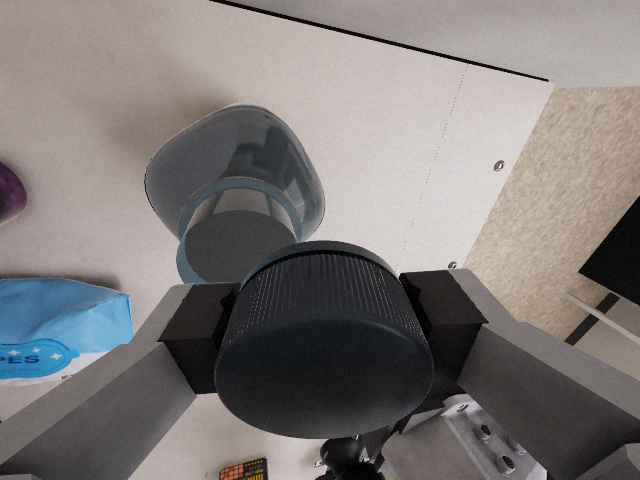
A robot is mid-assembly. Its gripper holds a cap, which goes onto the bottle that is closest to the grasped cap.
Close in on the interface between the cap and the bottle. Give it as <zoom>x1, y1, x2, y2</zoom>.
<zoom>120, 130, 470, 480</zoom>
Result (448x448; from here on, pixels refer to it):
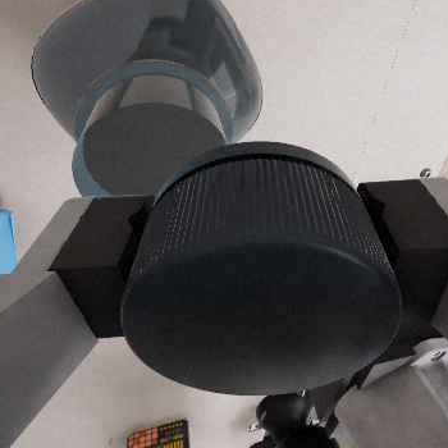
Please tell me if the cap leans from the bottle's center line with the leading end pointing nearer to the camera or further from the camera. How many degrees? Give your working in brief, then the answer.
If it were straight, the cap would be seen about 49° from end-on
It's seen about 47° from end-on
Its tail end leans 49 - 47 = 2° nearer to the camera, so its leading end points further from the camera
=> Further, 2°
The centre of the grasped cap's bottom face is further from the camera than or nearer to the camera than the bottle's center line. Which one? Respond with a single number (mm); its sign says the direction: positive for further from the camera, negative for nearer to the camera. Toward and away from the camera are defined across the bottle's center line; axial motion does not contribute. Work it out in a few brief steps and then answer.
Leading end at (258, 230), bottle at (157, 172)
Gap along the axis ≈ 17.5 mm
Pushed straight on, it lands at (239, 175)
Its miss has a component of 16.6 px further from the camera
Scale that way ≈ 3.57 px/mm
Offset = 16.6 / 3.57 = 4.6 mm
=> 4.6
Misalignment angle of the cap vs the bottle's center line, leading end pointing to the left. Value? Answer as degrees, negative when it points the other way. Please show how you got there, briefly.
Leading end at (258, 230)
10 mm back along its center line: (260, 278)
If it were straight, that would be at (273, 276)
The difference has a component of 13.3 px to the left
At about 6.19 px/mm, that's 13.3 / 6.19 = 2.1 mm
Its tail end leans asin(2.1 / 10) = 12° that way, so its leading end points to the right
=> -12
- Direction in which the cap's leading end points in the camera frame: [-0.03, -0.51, 0.86]
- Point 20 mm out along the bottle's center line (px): (155, 244)
